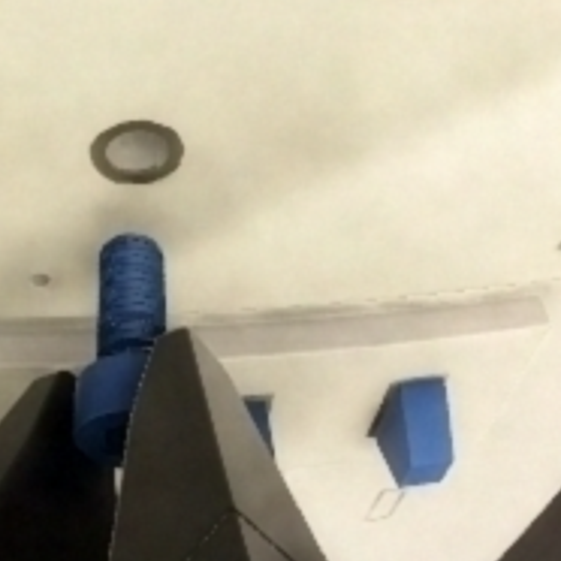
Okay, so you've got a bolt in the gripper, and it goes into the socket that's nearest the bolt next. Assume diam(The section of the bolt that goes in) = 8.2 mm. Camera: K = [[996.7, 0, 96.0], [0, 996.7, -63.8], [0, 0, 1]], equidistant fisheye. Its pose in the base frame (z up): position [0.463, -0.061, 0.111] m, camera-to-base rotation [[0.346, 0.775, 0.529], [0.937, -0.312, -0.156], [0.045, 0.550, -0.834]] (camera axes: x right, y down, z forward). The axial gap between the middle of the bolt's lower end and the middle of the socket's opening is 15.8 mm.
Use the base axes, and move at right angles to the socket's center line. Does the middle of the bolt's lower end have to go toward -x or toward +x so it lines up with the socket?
-x
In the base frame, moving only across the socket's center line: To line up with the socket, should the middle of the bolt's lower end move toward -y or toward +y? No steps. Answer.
+y
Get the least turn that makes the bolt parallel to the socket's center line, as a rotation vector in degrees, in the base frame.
[-2, 5, 0]
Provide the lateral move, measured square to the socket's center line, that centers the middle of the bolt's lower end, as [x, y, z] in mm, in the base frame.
[-1.8, 2.6, 0.0]
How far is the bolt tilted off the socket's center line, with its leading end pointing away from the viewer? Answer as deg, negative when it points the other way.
5
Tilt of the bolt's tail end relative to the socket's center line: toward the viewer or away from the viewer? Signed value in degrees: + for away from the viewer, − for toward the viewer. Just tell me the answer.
-5
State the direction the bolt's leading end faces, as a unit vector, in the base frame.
[0.09, 0.04, -1.00]
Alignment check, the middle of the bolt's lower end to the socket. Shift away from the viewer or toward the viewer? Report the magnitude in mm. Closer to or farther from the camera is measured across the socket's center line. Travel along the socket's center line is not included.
Toward, 2.4 mm
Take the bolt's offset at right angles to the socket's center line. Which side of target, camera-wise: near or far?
Far.
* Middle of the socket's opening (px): [137, 153]
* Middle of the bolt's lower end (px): [131, 255]
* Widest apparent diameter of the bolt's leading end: 65 px
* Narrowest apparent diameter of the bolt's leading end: 43 px
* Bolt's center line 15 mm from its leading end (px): [132, 347]
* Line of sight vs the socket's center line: 46°
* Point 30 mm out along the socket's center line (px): [156, 334]
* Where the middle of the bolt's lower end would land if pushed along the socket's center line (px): [123, 166]
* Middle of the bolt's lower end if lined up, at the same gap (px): [146, 242]
